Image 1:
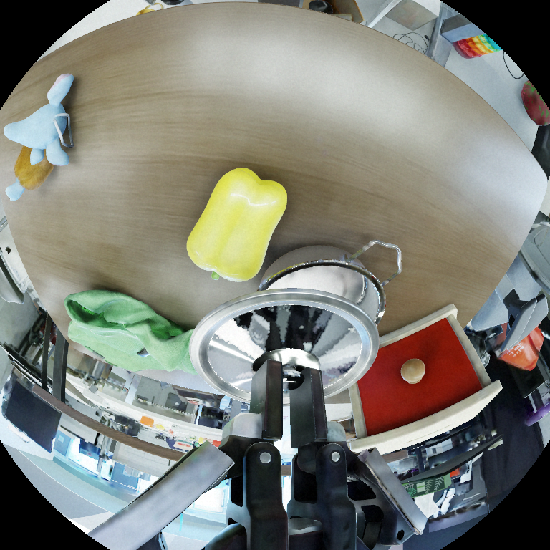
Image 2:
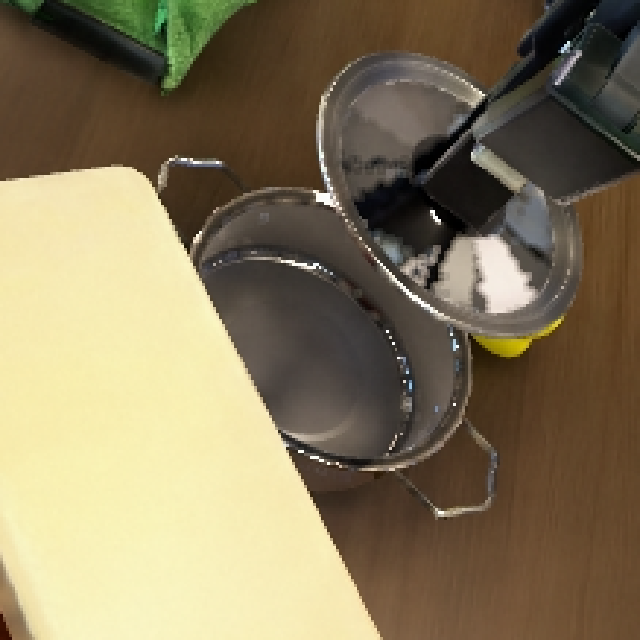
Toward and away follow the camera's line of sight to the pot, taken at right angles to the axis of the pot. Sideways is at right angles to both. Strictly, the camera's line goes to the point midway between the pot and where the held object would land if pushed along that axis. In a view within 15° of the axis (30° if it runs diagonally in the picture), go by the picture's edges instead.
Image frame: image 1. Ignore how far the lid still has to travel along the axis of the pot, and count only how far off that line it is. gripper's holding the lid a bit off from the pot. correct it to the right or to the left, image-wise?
to the right
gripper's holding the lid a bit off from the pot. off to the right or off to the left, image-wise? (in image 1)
to the left
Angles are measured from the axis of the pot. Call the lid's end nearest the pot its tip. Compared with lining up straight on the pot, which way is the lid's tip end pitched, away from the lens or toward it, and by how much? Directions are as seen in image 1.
Away from the lens, 5.1°
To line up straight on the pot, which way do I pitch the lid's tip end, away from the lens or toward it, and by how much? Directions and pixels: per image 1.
Toward the lens, 5.1°
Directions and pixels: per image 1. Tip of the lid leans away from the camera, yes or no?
Yes
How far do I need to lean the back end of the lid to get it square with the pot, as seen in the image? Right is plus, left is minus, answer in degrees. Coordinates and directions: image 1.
-3.4°
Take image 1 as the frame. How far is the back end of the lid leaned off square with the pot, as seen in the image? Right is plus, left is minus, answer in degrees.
3.4°
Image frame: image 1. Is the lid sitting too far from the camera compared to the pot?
No
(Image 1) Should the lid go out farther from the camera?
Yes
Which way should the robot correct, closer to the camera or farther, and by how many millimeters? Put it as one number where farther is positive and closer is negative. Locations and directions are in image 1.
+19.0 mm
